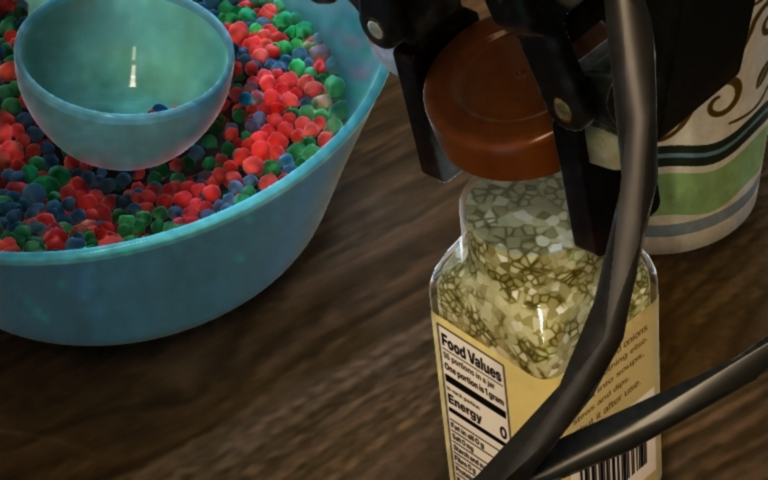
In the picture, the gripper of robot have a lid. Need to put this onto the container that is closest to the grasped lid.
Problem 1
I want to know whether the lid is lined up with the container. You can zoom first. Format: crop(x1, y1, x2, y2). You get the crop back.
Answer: crop(410, 0, 730, 320)
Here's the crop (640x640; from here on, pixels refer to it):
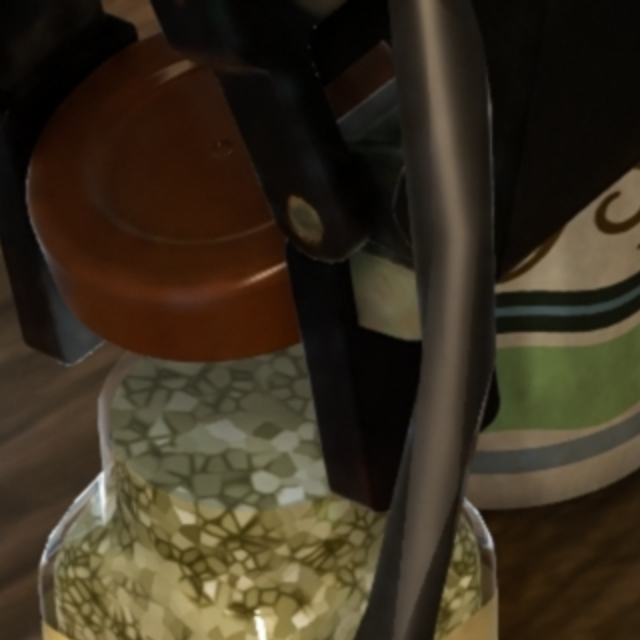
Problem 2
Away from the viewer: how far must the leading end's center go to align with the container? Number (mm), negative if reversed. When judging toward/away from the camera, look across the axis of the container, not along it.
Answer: 1
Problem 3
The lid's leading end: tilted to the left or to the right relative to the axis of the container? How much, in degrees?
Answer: Right, 11 degrees
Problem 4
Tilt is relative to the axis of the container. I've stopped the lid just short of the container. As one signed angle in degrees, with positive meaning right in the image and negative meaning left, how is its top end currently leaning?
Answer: -11°
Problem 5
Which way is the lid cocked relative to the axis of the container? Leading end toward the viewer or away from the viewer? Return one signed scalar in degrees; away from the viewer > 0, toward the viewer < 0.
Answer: 5
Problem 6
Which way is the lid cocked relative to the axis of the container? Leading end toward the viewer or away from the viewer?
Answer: Away
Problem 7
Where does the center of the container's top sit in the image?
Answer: (256, 403)
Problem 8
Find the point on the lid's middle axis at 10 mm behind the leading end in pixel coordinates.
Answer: (222, 153)
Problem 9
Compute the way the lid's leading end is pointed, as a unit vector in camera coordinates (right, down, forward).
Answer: [0.29, 0.64, 0.71]
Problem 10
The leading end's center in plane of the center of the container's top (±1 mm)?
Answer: No
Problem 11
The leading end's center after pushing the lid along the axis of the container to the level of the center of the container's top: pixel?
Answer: (259, 410)
